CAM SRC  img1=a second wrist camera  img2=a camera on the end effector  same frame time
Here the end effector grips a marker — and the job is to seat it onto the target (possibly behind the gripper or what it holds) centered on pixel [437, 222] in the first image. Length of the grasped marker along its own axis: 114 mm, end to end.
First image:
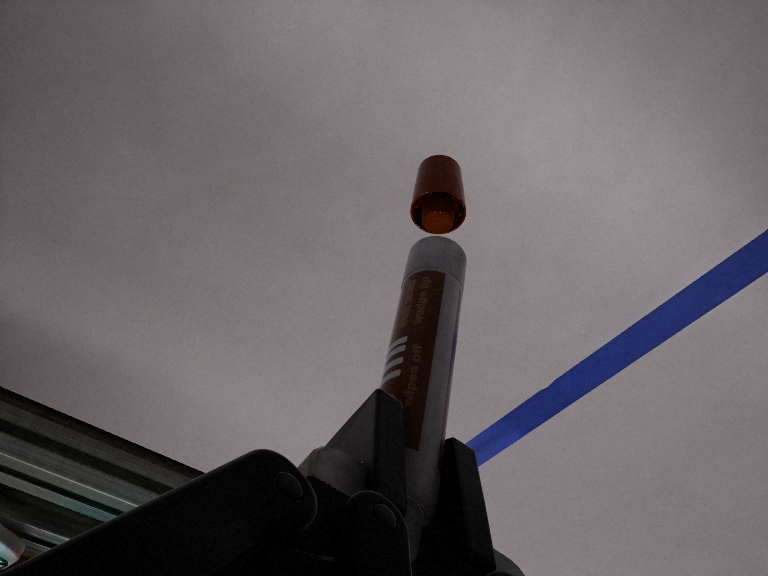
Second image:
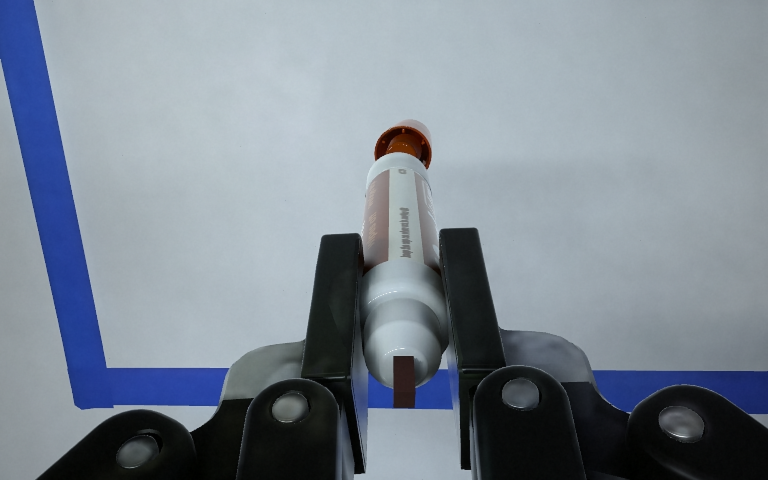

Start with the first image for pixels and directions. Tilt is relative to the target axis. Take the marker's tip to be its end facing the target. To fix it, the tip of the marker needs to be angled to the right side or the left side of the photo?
It needs to be angled to the left side.
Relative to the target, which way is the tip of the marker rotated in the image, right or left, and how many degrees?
Right, 5 degrees
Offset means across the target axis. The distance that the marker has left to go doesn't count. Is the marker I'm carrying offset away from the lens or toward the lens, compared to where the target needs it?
It's offset toward the lens.
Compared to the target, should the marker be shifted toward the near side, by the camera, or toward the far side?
Toward the far side, 2.8 mm.
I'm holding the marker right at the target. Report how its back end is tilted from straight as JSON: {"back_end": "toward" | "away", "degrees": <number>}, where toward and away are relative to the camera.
{"back_end": "toward", "degrees": 6}
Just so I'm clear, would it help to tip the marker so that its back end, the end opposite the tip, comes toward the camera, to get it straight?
No
